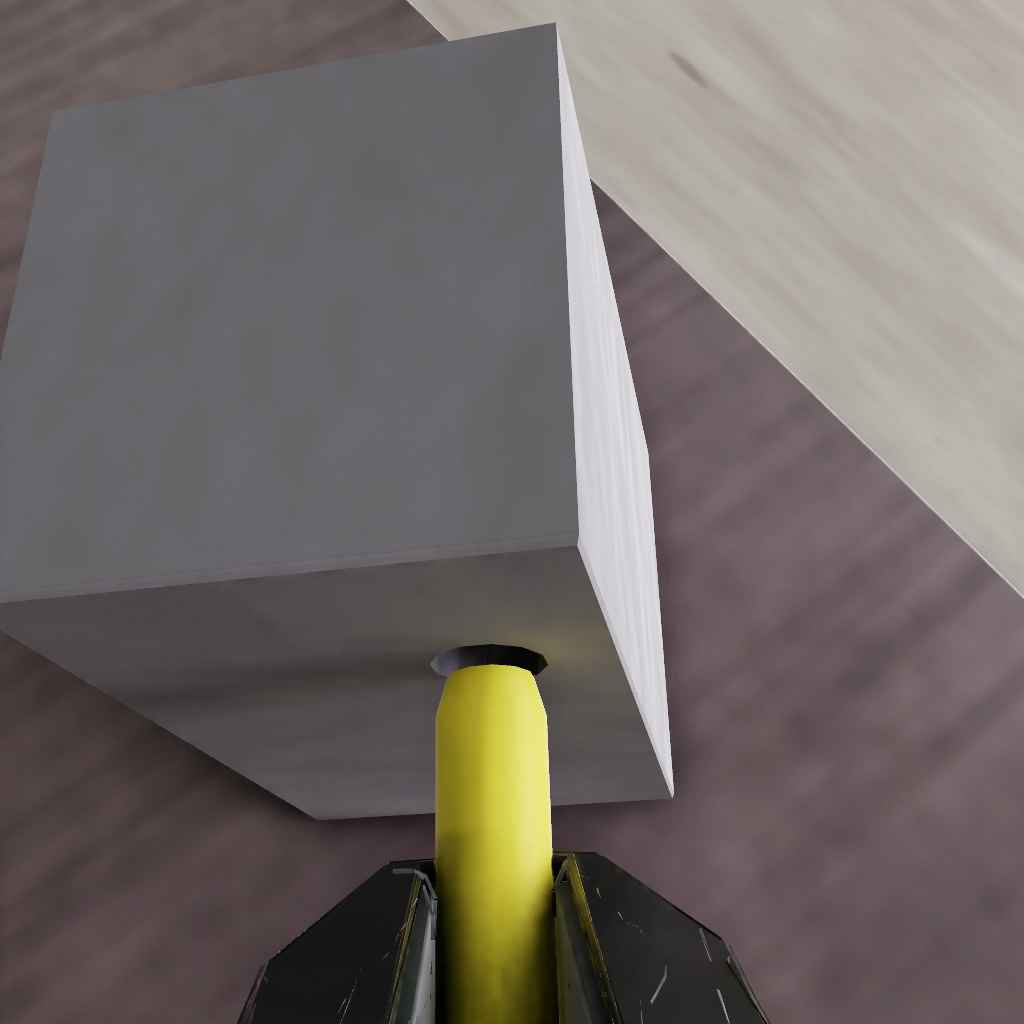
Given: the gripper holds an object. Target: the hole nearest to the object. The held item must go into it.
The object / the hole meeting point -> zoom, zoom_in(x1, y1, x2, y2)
zoom_in(260, 424, 860, 1024)
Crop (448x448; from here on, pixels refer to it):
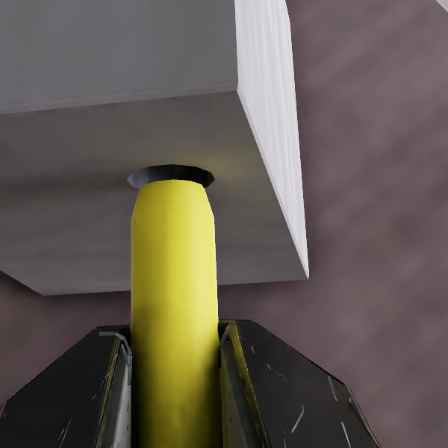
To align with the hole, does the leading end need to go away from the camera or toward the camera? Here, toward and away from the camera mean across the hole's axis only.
Away
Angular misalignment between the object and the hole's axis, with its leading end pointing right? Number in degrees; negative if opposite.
-1
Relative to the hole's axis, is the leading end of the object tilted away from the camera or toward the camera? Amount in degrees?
1° toward
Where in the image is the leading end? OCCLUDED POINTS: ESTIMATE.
(172, 189)
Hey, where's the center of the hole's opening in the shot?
(171, 179)
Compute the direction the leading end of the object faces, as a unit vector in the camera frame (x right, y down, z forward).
[-0.03, -0.90, 0.43]
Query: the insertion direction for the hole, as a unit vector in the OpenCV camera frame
[-0.02, -0.89, 0.45]
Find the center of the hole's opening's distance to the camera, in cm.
9.4 cm
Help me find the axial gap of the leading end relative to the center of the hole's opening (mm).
1.7
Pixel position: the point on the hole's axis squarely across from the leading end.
(171, 195)
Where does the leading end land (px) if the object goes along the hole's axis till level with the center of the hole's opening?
(171, 174)
